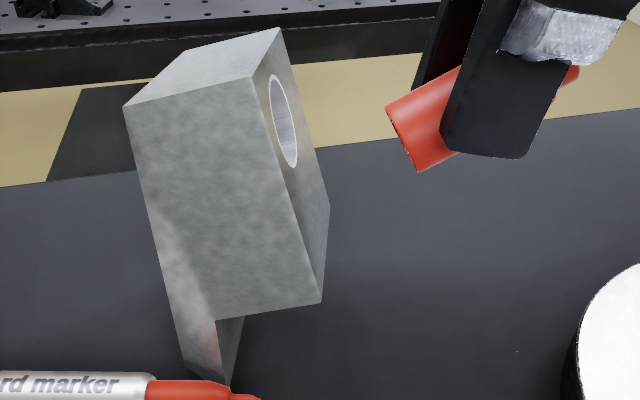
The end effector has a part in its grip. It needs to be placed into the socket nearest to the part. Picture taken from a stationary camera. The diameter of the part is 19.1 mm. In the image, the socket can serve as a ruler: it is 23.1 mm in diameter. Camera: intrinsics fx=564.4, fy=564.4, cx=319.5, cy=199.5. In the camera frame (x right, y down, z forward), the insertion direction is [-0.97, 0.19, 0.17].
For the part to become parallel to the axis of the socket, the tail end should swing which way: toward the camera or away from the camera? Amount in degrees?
toward, 3°

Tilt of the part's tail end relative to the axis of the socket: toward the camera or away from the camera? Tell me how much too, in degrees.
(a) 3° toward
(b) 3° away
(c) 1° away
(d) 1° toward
b

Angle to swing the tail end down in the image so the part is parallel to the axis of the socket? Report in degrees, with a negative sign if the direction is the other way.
16

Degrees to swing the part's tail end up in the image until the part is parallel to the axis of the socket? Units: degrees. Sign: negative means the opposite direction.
-16

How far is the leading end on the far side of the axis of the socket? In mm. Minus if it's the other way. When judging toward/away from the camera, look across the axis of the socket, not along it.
-7.1

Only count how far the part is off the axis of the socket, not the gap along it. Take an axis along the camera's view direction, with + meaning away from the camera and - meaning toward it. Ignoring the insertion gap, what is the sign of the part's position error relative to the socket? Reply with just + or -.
-

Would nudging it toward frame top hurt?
No

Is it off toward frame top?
No
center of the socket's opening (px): [283, 121]
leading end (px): [400, 140]
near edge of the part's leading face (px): [402, 140]
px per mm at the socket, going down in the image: 3.7
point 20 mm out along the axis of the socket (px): [355, 105]
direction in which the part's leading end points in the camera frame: [-0.88, 0.46, 0.15]
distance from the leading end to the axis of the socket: 13.2 mm
